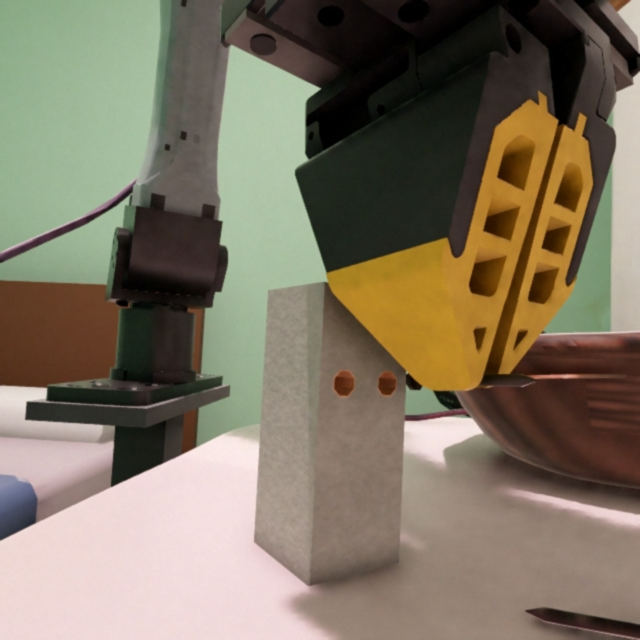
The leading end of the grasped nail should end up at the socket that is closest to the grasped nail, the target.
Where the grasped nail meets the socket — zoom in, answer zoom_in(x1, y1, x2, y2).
zoom_in(350, 280, 510, 440)
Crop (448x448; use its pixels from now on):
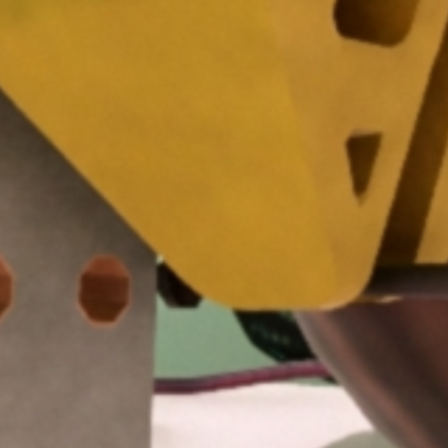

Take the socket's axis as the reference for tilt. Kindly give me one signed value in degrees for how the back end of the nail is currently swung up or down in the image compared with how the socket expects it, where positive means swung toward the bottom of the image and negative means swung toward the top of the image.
-5°

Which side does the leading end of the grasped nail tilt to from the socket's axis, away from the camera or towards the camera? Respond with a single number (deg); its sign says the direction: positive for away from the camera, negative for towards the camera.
-5

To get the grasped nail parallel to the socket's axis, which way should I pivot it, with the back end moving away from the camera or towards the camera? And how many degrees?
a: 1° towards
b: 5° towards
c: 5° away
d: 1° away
b

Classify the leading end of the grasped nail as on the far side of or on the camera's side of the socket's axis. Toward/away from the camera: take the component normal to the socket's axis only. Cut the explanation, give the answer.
Far side

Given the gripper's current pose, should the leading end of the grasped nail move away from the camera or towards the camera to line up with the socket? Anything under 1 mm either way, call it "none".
Towards
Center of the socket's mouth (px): (104, 290)
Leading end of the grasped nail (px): (176, 279)
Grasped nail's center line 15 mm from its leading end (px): (308, 280)
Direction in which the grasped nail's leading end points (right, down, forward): [-0.63, 0.09, 0.77]
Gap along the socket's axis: 7.3 mm
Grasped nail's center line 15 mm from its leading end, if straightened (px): (298, 293)
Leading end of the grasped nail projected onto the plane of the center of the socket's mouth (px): (124, 273)
